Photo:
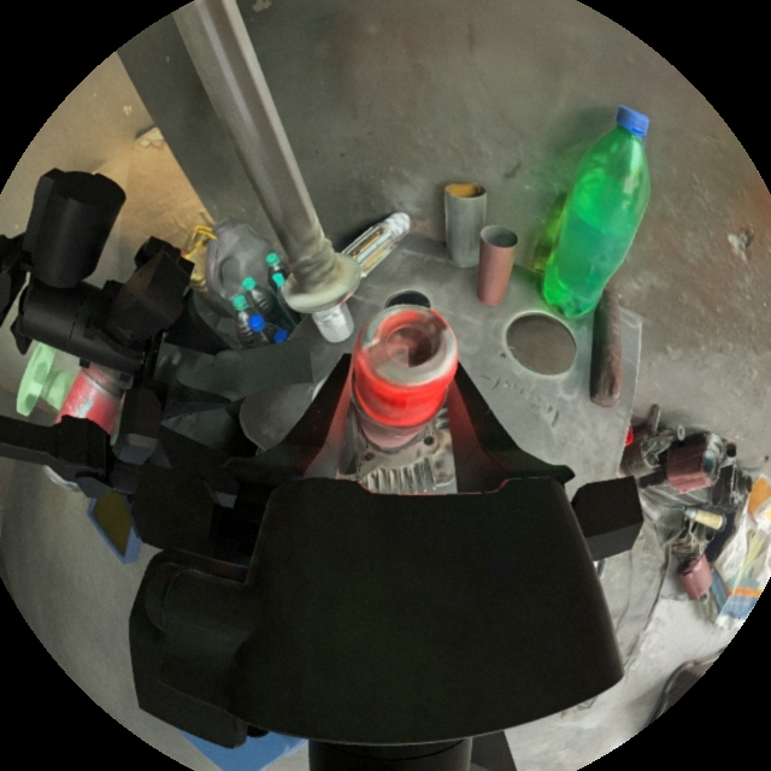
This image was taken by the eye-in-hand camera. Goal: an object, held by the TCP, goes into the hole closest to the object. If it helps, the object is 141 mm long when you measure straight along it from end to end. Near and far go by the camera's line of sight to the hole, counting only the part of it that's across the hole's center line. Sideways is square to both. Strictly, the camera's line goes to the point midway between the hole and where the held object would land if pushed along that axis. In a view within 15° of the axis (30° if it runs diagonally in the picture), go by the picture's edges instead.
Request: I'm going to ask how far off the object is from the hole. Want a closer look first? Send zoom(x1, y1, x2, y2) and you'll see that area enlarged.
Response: zoom(250, 240, 530, 520)
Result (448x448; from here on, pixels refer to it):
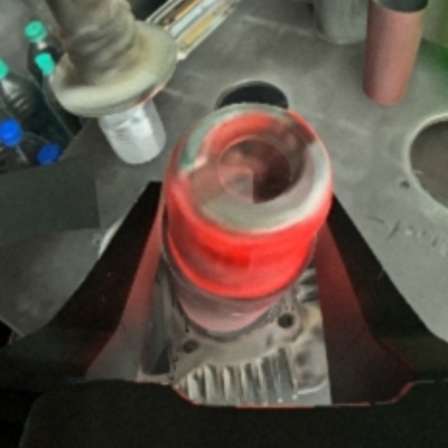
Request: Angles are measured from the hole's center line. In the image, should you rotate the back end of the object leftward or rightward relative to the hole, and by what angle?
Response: Leftward, 7°
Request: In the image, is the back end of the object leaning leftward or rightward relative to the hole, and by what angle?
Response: Rightward, 7°
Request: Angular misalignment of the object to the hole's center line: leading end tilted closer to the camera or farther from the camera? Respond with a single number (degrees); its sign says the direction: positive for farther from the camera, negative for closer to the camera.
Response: 12
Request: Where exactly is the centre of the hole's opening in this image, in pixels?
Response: (227, 292)
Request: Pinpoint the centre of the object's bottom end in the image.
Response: (223, 285)
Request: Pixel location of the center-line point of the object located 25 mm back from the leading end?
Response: (226, 275)
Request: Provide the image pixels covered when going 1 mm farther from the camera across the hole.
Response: 1.8
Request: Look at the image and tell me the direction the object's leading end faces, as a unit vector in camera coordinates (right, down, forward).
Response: [-0.03, 0.29, 0.96]
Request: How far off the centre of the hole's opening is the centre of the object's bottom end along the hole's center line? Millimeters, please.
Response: Hard to tell from this far: roughly 5 to 31 mm. A closer look would settle it.
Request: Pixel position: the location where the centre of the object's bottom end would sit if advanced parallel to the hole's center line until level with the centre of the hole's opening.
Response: (227, 293)
